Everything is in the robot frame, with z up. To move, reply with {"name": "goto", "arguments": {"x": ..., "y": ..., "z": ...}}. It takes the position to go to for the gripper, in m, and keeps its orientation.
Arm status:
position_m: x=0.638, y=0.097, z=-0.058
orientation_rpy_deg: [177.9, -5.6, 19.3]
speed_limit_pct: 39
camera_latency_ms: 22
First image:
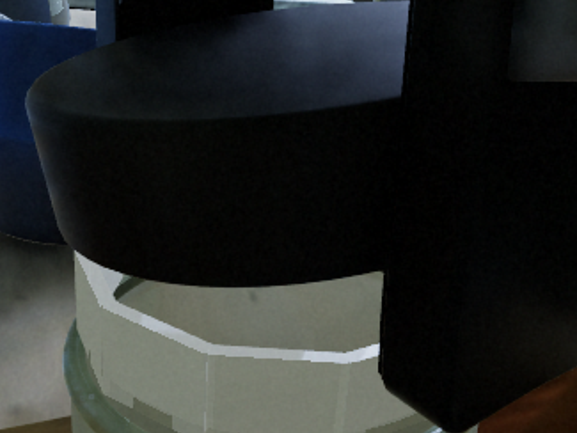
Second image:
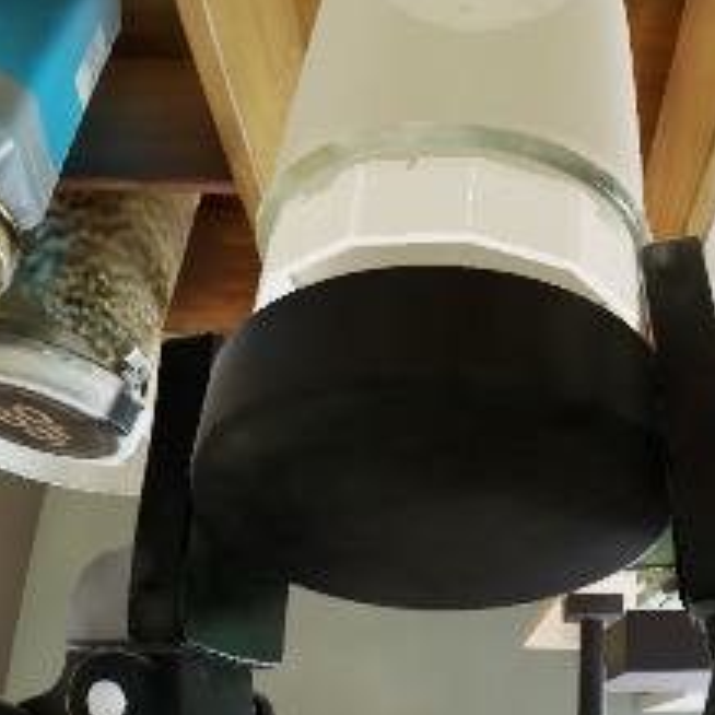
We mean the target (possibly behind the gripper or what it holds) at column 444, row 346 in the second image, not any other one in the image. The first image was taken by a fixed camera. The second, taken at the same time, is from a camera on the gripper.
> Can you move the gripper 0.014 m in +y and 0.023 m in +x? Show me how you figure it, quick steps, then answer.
Now at x=0.638, y=0.097, z=-0.058
Move by x=0.023, y=0.014, z=0.000
x: 0.638 + 0.023 = 0.661
y: 0.097 + 0.014 = 0.111
z: -0.058 + 0.000 = -0.058
Answer: {"name": "goto", "arguments": {"x": 0.661, "y": 0.111, "z": -0.058}}
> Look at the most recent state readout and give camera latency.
22 ms
